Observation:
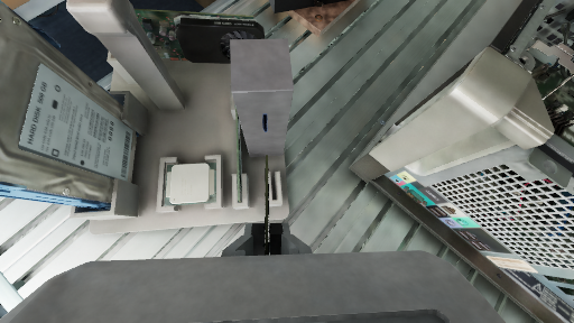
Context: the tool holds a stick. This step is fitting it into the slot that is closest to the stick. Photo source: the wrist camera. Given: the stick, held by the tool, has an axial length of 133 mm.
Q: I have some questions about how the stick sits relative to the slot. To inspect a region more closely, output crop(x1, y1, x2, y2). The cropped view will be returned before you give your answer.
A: crop(180, 110, 370, 300)
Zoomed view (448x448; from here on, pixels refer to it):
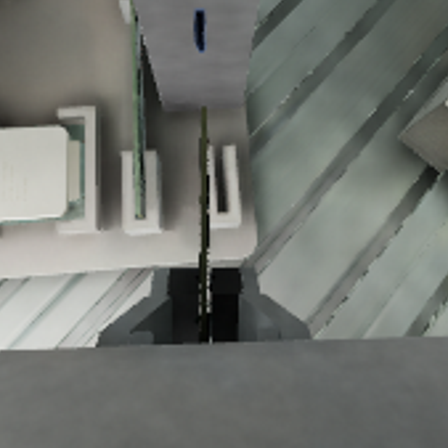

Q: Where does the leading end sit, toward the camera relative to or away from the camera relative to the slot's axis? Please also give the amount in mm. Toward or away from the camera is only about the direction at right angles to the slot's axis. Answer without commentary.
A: Toward, 2 mm

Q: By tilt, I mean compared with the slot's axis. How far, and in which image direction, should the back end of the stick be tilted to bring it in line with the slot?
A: 4.0° to the right

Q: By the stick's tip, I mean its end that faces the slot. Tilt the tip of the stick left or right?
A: Left

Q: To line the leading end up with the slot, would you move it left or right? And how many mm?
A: Right, 1 mm

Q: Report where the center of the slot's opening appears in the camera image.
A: (200, 32)

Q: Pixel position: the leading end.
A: (204, 120)

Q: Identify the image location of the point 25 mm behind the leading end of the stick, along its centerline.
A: (204, 195)

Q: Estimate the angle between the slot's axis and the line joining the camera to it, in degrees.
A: 63.8°

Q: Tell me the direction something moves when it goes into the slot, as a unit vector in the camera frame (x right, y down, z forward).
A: [-0.09, -0.95, 0.28]

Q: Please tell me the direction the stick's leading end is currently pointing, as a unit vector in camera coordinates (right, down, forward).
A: [-0.02, -0.96, 0.28]

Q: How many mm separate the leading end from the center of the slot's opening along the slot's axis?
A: 33 mm

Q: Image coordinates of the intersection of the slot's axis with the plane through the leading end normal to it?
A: (206, 122)

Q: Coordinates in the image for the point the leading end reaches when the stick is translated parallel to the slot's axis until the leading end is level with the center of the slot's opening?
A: (198, 30)
